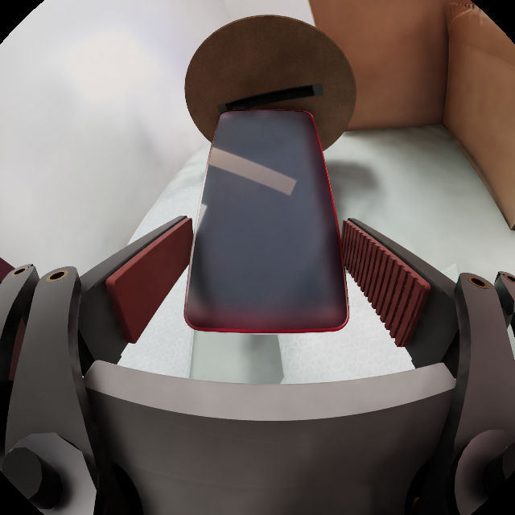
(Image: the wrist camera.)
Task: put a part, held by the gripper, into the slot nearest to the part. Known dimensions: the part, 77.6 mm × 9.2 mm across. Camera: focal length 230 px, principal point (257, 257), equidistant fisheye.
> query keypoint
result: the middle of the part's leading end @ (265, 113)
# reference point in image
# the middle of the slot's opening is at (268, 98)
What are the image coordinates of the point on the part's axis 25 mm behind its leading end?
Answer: (265, 129)
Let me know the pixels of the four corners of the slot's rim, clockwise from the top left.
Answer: (224, 104), (313, 85), (315, 95), (228, 113)
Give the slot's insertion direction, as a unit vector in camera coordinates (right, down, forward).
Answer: [0.11, -0.85, 0.52]
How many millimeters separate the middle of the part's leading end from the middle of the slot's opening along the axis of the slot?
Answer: Unclear at this size: probably 0 to 16 mm. A closer look would settle it.
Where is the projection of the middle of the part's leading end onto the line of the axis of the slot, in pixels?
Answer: (267, 101)
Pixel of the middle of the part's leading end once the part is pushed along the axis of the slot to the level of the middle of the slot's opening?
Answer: (266, 109)
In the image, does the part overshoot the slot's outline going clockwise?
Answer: Yes.
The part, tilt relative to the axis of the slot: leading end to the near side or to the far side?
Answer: near side
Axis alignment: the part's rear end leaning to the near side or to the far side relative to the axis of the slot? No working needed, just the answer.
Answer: far side
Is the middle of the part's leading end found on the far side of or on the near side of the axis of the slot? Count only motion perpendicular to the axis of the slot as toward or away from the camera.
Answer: far side
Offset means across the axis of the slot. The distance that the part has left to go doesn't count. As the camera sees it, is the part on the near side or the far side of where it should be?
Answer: the far side
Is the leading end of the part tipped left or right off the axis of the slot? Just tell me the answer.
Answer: left
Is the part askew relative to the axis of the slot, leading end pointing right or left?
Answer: left
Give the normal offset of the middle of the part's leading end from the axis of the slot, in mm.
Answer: 11.2
